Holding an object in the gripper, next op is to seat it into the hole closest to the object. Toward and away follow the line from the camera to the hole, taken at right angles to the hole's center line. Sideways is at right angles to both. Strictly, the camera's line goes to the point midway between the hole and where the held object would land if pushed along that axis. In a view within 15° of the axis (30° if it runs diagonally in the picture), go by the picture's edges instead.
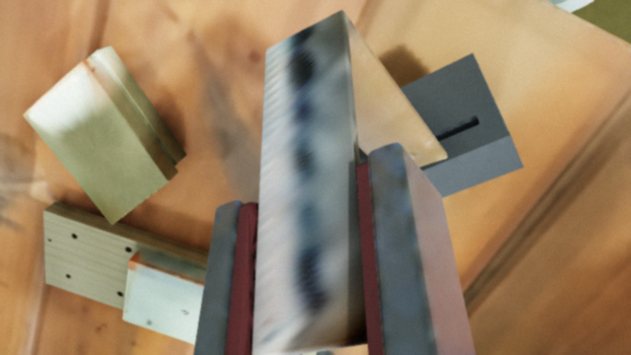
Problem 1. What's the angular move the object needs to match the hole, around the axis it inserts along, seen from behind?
6 degrees counterclockwise
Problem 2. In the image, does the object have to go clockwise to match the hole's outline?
No.
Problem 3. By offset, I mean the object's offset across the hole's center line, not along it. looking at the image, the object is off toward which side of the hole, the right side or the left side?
the left side
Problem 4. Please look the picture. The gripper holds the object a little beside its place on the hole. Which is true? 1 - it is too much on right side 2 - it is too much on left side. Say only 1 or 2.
2
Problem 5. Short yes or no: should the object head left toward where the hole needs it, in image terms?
No
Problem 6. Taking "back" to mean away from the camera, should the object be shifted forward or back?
back
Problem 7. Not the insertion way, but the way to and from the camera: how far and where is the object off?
8.7 mm too close to the camera
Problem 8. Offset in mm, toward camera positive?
8.7 mm
